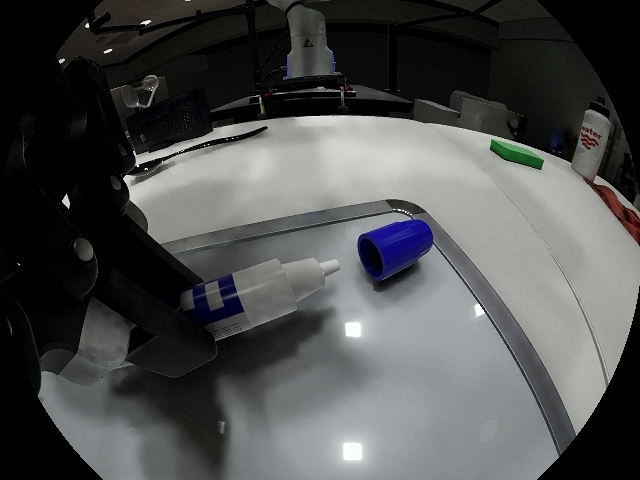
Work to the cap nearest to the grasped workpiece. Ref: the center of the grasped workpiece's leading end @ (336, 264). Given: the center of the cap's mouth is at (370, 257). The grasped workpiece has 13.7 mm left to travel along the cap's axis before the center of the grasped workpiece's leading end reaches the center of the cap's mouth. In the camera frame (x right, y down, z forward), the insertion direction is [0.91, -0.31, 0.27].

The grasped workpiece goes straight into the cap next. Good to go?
No. Tilt the grasped workpiece's tail end 4.0 degrees away from the viewer, pivoting on its leading end. Shift the grasped workpiece 2.2 mm toward the bottom of the picture and 2.2 mm away from the viewer. Then slide it straight in.
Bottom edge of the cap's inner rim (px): (378, 276)
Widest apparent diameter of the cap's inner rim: 41 px
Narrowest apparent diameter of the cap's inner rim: 18 px
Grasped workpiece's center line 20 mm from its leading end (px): (280, 286)
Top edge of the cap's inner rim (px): (362, 238)
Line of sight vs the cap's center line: 63.5 degrees
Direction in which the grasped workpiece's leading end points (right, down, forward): [0.89, -0.30, 0.34]
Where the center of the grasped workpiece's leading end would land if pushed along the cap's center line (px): (370, 251)
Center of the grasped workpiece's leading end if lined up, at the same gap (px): (337, 271)
